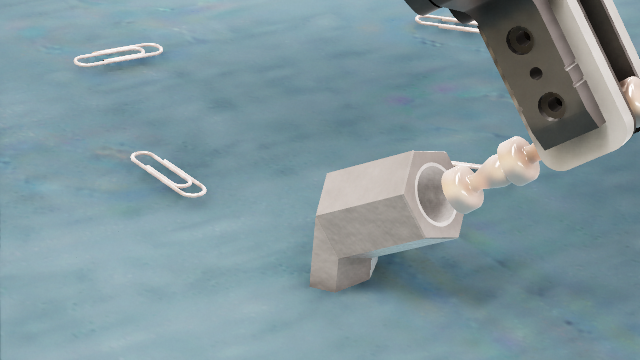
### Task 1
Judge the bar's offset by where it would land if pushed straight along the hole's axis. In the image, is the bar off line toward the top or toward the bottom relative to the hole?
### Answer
Toward the bottom
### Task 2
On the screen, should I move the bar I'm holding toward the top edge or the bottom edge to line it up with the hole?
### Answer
top
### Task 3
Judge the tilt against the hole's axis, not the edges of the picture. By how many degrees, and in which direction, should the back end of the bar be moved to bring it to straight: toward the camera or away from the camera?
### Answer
11°, toward the camera
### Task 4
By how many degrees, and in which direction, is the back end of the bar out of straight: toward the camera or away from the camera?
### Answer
11°, away from the camera
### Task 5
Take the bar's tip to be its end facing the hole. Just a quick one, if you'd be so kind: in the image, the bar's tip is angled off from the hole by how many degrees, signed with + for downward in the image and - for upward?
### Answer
+12°
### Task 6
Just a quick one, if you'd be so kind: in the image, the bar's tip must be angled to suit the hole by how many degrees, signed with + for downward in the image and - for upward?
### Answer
-12°
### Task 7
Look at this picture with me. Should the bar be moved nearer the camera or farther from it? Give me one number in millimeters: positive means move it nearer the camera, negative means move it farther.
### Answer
-1 mm
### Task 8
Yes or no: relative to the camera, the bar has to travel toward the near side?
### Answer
No
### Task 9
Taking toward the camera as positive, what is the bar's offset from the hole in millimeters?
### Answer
1 mm
